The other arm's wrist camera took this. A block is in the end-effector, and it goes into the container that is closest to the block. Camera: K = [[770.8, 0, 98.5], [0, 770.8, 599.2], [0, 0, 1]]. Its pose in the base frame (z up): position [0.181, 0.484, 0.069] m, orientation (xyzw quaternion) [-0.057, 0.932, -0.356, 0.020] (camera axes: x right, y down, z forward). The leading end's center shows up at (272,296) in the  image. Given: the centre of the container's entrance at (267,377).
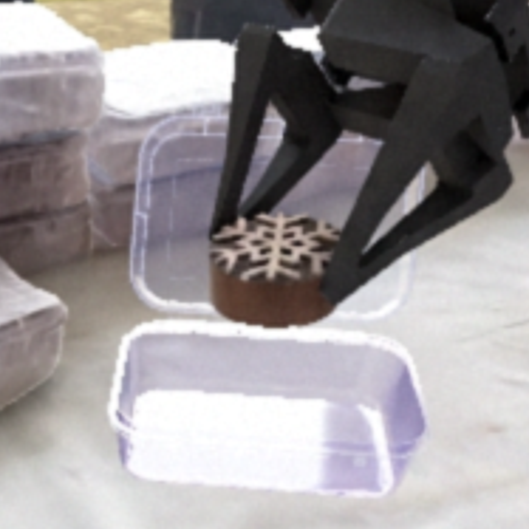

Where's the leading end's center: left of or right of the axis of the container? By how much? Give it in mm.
4.3 mm left
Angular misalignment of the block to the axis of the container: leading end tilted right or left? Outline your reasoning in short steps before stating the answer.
Leading end at (272,296)
20 mm back along its center line: (273,252)
If it were straight, that would be at (280,251)
The difference has a component of 6.4 px left
At about 2.4 px/mm, that's 6.4 / 2.4 = 2.7 mm
Its top leans asin(2.7 / 20) = 8° that way, so its leading end points right
So: Right
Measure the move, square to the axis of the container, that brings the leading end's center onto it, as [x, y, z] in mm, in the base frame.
[-1.9, 21.0, 0.0]
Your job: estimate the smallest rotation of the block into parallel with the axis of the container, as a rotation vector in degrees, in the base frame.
[3, -8, 0]
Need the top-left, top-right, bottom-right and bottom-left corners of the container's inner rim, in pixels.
(132,320), (402,337), (432,446), (113,423)
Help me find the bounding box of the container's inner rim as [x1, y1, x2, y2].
[113, 320, 432, 446]
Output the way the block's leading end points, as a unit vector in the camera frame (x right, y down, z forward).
[0.14, 0.64, 0.76]
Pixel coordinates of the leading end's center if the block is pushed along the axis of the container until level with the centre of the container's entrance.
(262,352)
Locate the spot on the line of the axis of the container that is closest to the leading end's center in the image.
(278,320)
